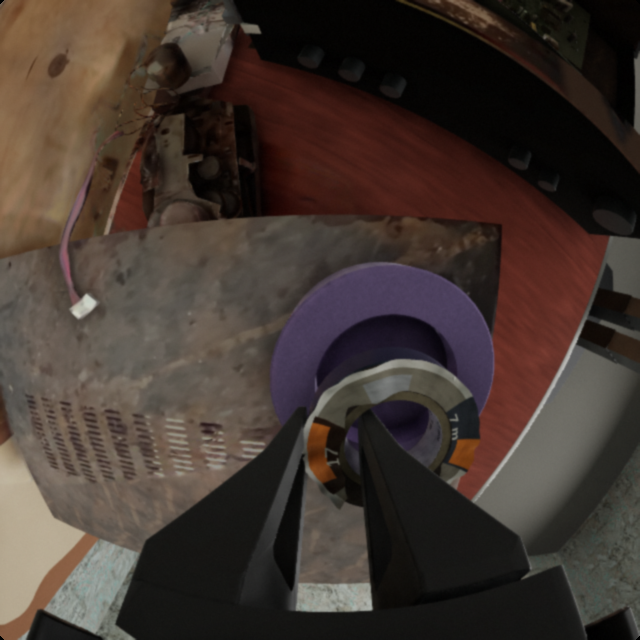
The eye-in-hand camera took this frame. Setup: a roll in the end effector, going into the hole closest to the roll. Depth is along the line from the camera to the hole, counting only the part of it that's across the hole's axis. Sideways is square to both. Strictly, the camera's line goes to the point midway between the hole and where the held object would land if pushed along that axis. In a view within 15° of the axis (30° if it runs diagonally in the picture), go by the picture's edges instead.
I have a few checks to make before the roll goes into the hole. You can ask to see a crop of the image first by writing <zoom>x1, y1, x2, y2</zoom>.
<zoom>220, 270, 500, 550</zoom>
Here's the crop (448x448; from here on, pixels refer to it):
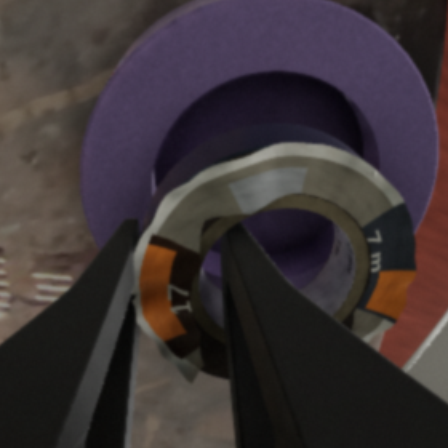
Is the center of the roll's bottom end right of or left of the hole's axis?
left
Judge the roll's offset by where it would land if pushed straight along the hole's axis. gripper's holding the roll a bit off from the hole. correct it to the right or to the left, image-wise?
to the right
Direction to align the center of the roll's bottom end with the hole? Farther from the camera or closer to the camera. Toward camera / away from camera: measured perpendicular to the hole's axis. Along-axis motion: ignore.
closer
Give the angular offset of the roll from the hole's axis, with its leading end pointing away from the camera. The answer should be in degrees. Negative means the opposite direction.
4
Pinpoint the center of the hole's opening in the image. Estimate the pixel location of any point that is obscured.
x=270, y=186
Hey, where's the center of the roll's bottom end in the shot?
x=267, y=243
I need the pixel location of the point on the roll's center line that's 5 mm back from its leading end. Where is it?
x=270, y=253
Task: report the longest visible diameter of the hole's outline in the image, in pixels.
232 px
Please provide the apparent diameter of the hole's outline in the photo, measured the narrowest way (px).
205 px
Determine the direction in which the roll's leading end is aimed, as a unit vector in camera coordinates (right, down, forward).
[0.05, -0.15, 0.99]
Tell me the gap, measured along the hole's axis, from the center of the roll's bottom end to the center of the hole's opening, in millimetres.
16 mm
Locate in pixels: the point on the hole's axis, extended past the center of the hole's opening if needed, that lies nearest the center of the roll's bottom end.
x=281, y=214
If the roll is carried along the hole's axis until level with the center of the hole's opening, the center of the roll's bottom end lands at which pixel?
x=257, y=213
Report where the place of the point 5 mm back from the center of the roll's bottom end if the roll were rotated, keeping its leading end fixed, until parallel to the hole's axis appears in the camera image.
x=270, y=254
